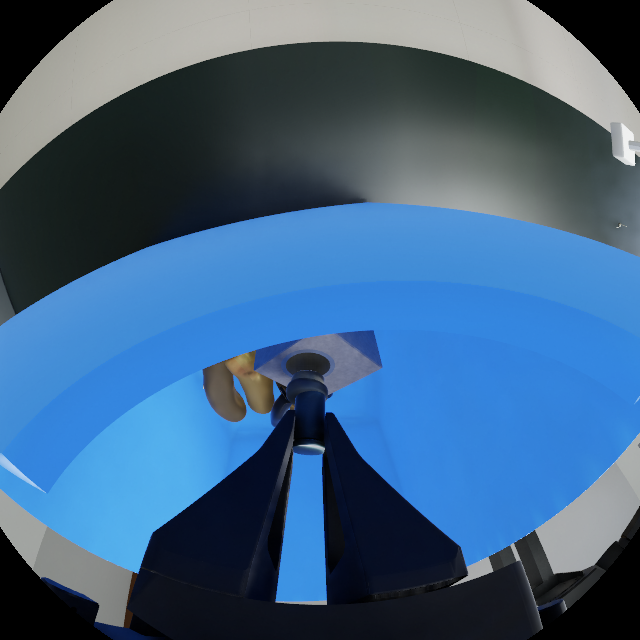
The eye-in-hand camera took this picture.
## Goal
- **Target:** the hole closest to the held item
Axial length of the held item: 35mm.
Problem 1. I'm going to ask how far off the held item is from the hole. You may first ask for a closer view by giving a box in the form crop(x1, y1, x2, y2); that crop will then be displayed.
crop(230, 330, 370, 470)
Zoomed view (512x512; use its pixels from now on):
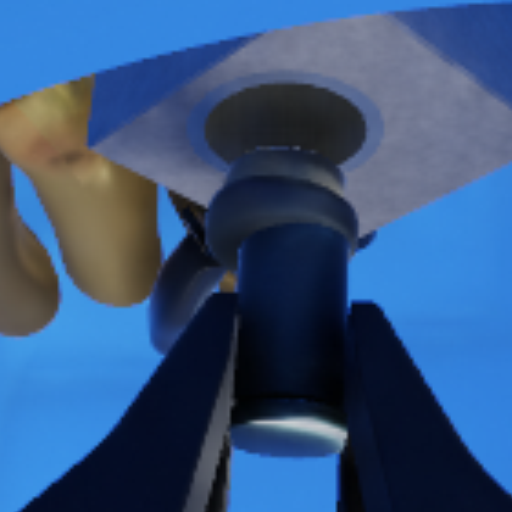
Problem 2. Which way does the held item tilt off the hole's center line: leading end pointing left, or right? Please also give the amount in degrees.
Right, 5°
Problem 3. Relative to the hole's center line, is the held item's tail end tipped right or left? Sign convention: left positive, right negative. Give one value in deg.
+5
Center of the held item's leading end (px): [286, 172]
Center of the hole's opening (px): [285, 133]
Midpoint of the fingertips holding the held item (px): [292, 334]
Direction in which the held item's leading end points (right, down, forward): [0.03, -0.71, 0.71]
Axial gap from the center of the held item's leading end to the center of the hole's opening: 6.2 mm
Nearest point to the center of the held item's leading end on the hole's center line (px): [286, 173]
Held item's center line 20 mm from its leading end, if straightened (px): [290, 318]
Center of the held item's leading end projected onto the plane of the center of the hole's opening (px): [284, 132]
